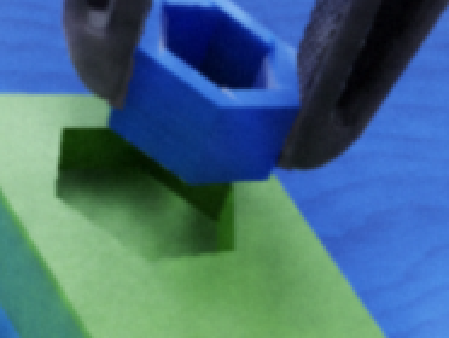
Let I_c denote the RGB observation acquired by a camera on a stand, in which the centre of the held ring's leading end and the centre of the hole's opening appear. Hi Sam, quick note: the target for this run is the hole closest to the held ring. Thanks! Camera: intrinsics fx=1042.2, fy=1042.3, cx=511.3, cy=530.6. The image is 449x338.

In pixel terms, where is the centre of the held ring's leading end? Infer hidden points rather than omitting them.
[190, 126]
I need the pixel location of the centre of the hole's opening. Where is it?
[150, 190]
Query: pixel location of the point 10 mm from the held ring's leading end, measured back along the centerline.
[214, 60]
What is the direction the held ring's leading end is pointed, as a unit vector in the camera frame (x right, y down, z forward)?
[-0.50, 0.52, 0.69]
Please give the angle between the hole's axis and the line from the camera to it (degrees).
51°
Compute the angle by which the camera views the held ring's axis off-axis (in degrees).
55°
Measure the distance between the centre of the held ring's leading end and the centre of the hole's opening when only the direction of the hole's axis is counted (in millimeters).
7.1 mm
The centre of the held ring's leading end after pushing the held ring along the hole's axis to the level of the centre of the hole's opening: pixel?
[174, 168]
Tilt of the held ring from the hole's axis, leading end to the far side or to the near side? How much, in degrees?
0°
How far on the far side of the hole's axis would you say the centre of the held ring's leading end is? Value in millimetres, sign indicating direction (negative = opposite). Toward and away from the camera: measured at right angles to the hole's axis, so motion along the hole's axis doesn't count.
6.3
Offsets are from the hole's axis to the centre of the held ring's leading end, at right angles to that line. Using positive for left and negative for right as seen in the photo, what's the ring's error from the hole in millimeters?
-1.9 mm
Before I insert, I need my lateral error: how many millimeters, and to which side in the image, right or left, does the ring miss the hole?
1.9 mm, right
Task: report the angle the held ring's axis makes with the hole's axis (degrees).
0°
